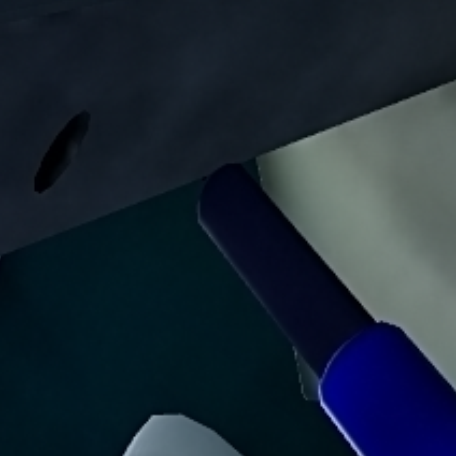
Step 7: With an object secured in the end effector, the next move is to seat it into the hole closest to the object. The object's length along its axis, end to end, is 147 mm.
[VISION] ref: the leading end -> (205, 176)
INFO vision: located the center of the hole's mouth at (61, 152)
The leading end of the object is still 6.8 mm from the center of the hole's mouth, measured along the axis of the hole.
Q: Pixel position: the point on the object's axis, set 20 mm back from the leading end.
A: (352, 357)
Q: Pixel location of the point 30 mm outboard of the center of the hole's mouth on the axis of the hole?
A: (325, 429)
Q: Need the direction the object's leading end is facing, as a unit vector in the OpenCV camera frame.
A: [-0.63, -0.73, 0.26]
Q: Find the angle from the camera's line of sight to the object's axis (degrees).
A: 63°
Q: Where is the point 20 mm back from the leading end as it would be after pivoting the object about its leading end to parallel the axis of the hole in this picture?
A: (372, 347)
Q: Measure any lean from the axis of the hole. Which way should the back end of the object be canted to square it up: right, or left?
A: It should be canted right.
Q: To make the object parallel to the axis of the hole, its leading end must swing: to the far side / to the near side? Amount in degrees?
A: Near side, 6°
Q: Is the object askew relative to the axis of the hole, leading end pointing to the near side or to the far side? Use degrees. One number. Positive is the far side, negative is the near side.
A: 6
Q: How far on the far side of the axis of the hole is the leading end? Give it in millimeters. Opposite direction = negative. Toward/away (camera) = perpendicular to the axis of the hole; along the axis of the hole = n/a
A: 7
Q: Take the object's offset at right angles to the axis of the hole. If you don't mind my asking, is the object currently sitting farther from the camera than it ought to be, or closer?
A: farther
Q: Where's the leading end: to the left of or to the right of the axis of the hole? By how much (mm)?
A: Right, 7 mm
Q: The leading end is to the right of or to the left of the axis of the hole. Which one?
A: Right
